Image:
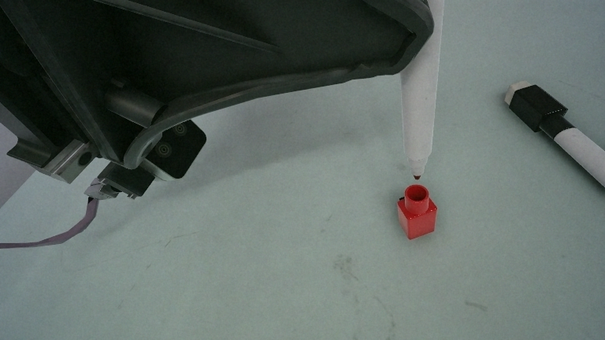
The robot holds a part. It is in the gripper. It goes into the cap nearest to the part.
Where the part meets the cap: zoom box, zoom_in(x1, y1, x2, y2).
zoom_in(390, 140, 490, 240)
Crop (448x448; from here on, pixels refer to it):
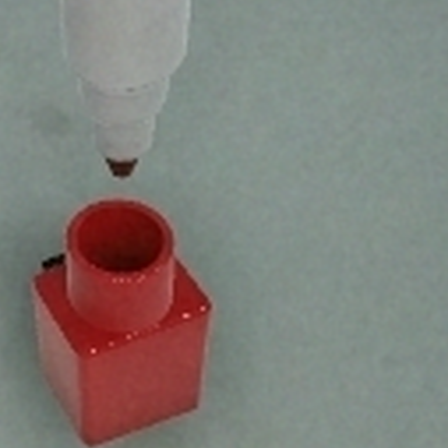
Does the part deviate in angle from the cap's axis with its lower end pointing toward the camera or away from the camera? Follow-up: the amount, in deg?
Away, 1°
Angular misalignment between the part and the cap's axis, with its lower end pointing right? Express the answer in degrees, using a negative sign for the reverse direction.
0
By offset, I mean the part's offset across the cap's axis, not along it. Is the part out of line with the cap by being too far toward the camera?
No
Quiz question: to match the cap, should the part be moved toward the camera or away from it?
Toward it
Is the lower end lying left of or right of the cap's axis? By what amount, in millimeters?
Right, 0.2 mm
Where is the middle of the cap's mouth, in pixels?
x=119, y=238
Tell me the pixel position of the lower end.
x=121, y=172
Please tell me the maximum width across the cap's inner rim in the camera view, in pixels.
88 px
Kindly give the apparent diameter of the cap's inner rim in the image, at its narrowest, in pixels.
67 px
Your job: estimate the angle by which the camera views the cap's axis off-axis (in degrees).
32°
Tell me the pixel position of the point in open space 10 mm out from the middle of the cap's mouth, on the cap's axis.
x=119, y=178
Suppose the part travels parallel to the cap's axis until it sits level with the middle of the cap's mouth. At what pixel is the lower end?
x=121, y=186
